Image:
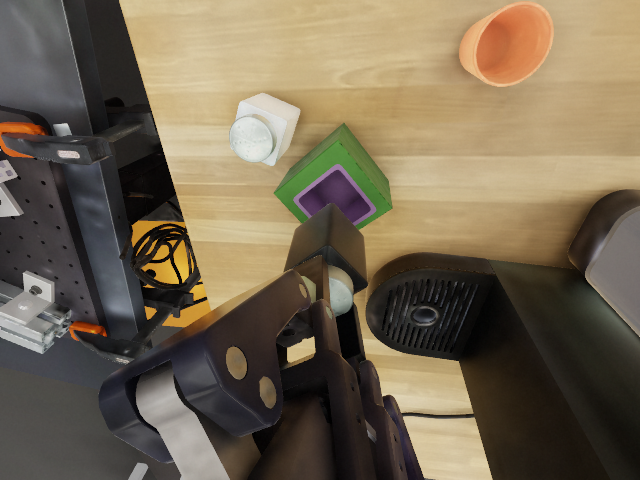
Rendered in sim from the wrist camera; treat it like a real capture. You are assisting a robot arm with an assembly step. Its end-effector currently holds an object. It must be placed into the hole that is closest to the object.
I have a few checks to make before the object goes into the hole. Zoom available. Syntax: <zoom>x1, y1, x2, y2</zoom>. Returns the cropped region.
<zoom>240, 130, 390, 280</zoom>
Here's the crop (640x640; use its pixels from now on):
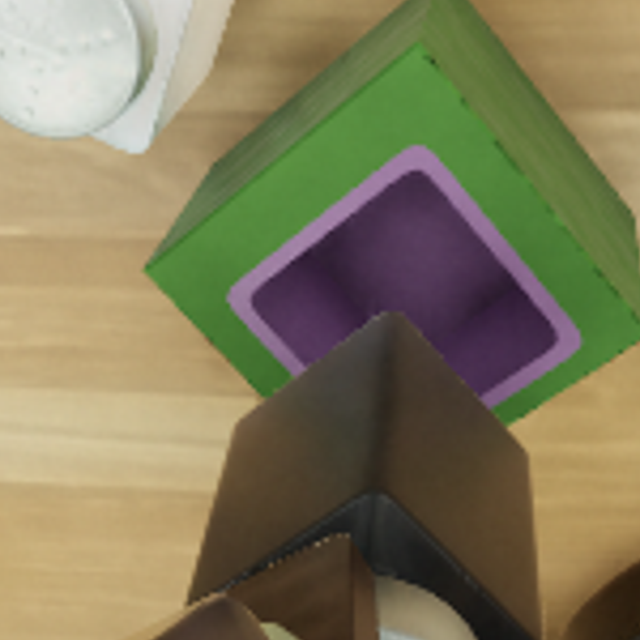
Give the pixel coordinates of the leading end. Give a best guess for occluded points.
(381, 440)
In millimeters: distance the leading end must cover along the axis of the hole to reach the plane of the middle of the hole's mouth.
27.7 mm
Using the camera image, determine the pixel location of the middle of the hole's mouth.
(402, 319)
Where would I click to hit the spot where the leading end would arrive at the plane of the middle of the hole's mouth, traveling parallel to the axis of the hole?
(398, 362)
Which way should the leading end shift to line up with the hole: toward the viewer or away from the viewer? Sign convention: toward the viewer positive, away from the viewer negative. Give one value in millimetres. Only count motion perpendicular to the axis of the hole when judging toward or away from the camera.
8.4
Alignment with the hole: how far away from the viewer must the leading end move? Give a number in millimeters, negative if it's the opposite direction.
-8.4
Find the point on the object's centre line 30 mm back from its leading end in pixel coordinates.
(371, 550)
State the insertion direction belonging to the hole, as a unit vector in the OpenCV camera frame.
[0.14, -0.52, 0.84]
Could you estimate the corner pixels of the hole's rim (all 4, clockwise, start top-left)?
(242, 299), (418, 161), (565, 340), (389, 458)
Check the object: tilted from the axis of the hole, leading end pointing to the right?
No
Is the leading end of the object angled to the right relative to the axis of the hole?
No
